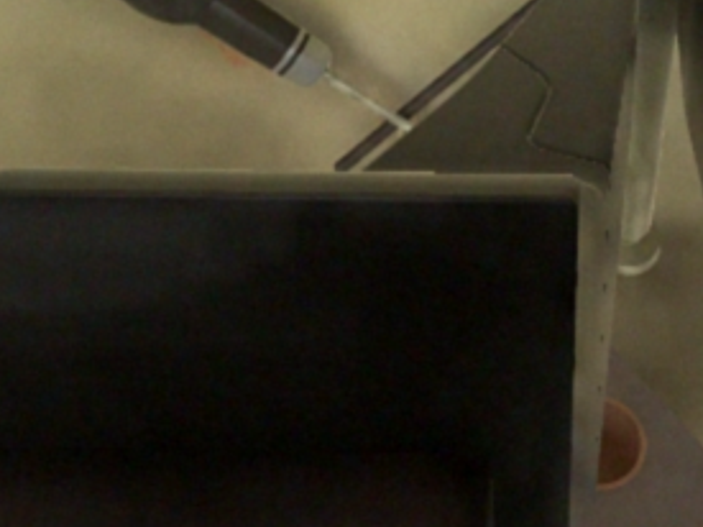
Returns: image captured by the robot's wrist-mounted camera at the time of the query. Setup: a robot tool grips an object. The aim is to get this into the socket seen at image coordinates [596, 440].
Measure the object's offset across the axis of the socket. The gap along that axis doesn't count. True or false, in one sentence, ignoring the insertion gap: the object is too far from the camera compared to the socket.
True, it is too far from the camera.

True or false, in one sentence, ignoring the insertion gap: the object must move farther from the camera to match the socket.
False, it must not move farther from the camera.

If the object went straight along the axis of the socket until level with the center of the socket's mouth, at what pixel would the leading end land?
[612, 372]

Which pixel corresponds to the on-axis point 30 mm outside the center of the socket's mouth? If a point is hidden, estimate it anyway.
[610, 304]

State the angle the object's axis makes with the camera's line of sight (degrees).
30 degrees

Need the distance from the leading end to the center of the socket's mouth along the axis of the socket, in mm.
28.4 mm

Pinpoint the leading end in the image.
[625, 249]

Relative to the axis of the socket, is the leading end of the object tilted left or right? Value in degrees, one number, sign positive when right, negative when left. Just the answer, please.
0

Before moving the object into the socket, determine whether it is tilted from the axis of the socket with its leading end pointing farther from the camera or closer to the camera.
farther

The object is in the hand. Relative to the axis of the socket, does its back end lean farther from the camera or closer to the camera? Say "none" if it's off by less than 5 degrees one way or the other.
closer

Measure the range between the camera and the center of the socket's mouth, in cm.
16.8 cm

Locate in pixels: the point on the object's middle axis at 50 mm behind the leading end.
[649, 37]

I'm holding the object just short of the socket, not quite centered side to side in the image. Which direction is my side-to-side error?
Rightward.

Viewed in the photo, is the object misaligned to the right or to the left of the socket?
Right
